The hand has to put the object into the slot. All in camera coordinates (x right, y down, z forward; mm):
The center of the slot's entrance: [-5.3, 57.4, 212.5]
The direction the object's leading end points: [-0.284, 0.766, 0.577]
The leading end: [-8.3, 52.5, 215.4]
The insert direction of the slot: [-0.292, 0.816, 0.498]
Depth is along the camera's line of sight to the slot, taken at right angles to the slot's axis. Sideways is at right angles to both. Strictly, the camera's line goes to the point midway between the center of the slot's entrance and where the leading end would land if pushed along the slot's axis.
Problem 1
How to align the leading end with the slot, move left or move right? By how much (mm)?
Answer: 4.8 mm right

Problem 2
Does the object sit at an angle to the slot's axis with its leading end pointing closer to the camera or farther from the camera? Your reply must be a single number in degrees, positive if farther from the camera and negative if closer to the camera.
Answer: 5.3

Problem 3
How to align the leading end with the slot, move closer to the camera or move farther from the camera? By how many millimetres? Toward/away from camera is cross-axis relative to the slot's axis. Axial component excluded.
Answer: 3.9 mm closer
